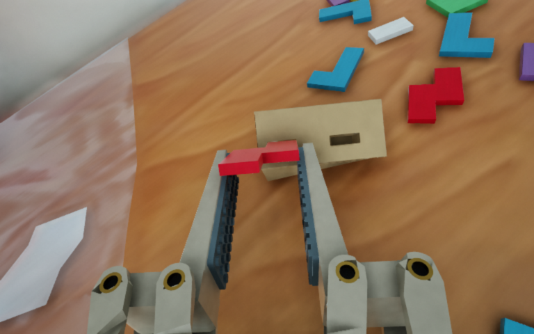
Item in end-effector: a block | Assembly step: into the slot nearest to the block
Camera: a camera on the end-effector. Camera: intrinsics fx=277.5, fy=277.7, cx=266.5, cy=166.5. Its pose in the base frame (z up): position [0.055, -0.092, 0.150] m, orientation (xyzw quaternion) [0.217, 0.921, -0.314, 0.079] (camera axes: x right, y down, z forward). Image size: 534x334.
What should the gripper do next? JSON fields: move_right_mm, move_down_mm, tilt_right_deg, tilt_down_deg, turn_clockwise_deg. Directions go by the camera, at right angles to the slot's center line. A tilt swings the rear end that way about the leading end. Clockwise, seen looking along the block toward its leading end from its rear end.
{"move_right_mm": -0.1, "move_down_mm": -0.1, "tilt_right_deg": 4, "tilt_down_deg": -13, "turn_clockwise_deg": -1}

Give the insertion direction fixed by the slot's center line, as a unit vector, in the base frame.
[0.00, -0.62, -0.79]

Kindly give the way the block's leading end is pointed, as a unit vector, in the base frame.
[-0.16, -0.74, -0.66]

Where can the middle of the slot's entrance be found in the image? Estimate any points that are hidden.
(281, 145)

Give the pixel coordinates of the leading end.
(282, 145)

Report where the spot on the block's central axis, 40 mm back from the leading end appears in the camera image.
(280, 162)

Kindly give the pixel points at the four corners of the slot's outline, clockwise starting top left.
(266, 141), (296, 138), (297, 149), (267, 152)

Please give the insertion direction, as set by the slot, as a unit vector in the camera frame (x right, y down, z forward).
[0.01, -0.01, 1.00]

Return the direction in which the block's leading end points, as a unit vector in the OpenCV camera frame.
[0.07, -0.23, 0.97]

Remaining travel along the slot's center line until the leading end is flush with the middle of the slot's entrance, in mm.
Can't tell exactly from nearly end-on: roughly 0 to 6 mm. A look from the side would settle it.

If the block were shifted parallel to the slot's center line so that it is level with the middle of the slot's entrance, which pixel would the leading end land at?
(281, 145)
